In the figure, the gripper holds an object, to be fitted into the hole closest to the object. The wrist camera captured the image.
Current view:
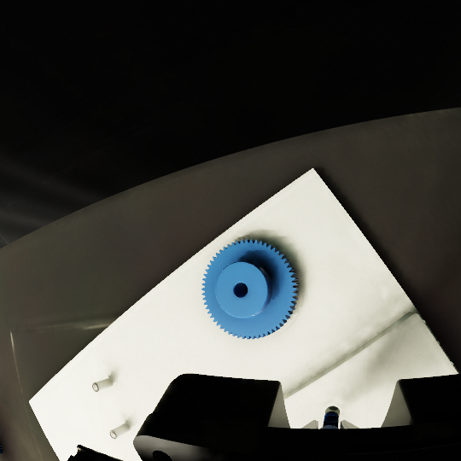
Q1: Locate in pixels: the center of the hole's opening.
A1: (332, 412)
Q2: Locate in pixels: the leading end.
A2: (331, 417)
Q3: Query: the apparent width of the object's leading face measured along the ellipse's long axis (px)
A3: 15
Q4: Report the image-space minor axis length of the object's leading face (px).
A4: 12
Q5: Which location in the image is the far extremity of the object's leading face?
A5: (330, 423)
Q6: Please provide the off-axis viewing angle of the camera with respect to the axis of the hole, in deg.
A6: 23
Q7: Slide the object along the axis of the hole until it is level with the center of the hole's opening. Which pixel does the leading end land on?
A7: (332, 409)
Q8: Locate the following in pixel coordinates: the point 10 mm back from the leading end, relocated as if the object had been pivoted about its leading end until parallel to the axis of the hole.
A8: (330, 424)
